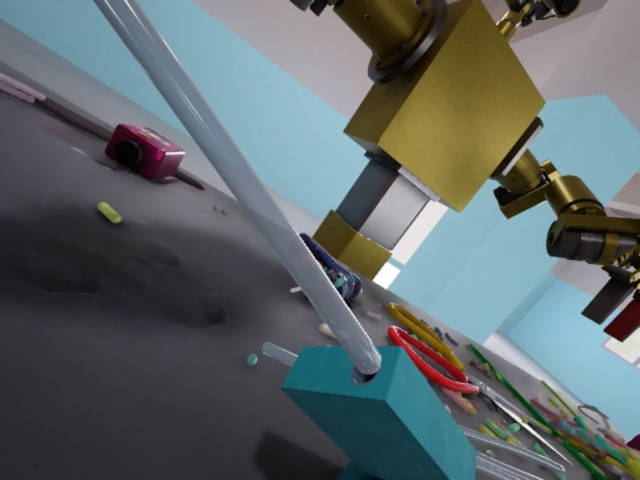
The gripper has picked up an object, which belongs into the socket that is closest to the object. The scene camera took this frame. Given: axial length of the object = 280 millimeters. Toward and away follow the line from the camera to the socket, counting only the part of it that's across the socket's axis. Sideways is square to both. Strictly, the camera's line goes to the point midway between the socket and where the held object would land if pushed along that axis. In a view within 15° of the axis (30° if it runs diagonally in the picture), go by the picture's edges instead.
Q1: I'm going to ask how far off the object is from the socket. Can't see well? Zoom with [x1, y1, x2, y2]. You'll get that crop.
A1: [300, 280, 440, 420]
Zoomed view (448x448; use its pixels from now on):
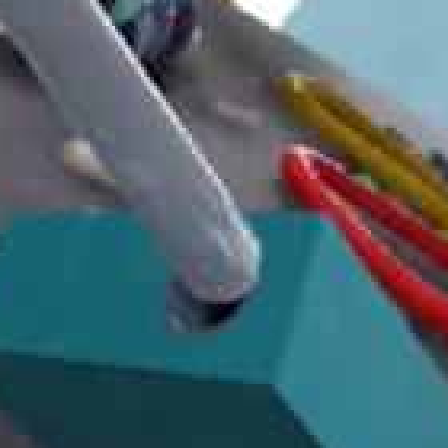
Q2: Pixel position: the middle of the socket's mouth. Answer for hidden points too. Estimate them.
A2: x=208, y=286
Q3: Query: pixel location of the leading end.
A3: x=237, y=284
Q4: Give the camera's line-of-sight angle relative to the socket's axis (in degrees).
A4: 47.2 degrees
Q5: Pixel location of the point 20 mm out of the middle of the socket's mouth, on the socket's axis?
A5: x=78, y=125
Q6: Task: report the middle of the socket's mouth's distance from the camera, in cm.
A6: 9.0 cm
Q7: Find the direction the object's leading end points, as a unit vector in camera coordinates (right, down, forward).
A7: [0.54, 0.81, 0.23]
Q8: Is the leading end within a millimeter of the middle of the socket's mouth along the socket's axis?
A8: yes
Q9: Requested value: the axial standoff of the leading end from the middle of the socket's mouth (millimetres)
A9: 1 mm
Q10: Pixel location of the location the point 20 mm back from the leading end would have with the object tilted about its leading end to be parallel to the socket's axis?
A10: x=105, y=117
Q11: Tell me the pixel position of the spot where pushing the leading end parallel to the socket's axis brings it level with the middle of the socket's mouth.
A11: x=241, y=289
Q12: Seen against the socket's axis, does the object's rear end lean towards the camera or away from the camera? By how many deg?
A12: away, 6.5 degrees
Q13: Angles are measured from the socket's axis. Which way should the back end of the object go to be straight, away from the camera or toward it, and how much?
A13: Toward the camera, 6.5 degrees.
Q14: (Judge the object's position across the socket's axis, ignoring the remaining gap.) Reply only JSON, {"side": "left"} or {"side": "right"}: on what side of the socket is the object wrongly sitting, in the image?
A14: {"side": "right"}
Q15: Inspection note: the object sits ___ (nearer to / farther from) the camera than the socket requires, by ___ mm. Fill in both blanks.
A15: Nearer to, 3 mm
